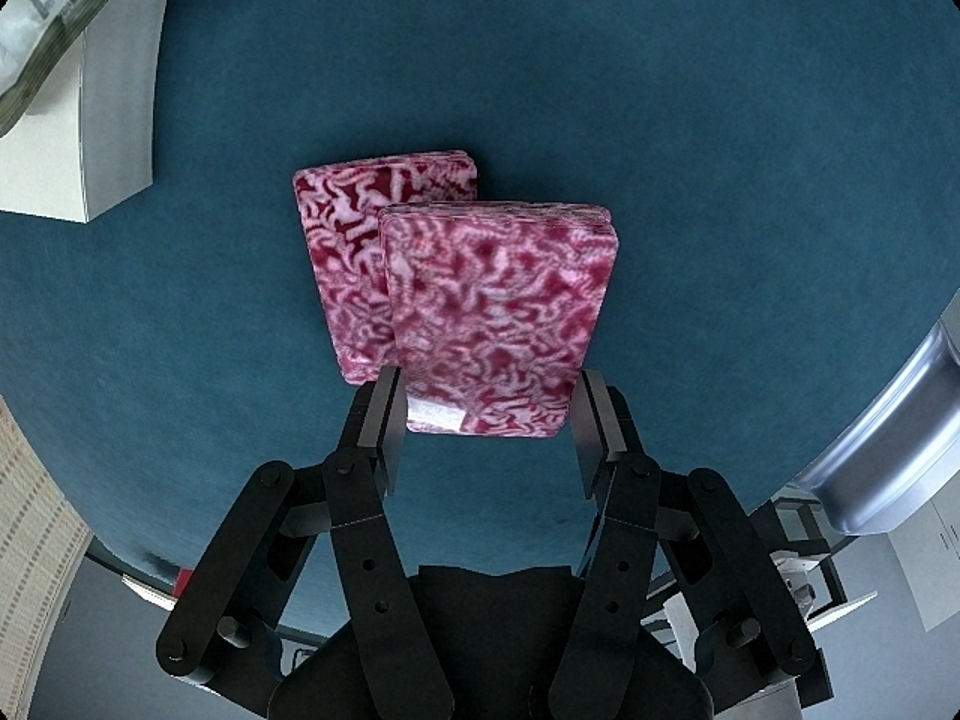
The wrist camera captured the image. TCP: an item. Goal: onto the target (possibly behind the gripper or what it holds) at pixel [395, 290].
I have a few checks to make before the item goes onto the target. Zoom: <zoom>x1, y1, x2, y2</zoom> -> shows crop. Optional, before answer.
<zoom>230, 40, 810, 620</zoom>
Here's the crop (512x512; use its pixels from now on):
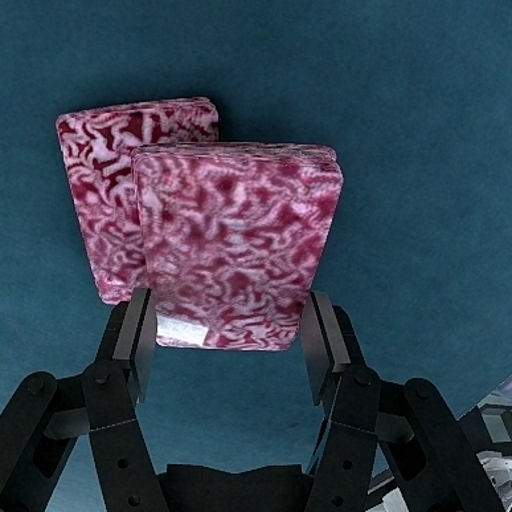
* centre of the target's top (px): [146, 221]
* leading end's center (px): [232, 261]
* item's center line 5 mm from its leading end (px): [232, 271]
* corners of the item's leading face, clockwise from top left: [129, 145], [338, 146], [296, 335], [165, 335]
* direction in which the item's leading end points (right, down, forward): [0.01, -0.72, 0.69]
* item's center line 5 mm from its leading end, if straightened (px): [232, 270]
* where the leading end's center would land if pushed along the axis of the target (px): [231, 232]
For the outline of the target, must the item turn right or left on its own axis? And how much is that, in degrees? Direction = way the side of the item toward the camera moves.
1° left
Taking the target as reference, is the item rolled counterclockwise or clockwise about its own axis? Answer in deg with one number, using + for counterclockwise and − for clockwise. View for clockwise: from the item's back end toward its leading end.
-1
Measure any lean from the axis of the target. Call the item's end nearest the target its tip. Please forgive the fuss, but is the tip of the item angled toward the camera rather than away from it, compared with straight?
Yes
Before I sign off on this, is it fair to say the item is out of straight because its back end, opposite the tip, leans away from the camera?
Yes
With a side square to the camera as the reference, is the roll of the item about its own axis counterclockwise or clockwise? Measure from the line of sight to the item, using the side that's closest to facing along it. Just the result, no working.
clockwise
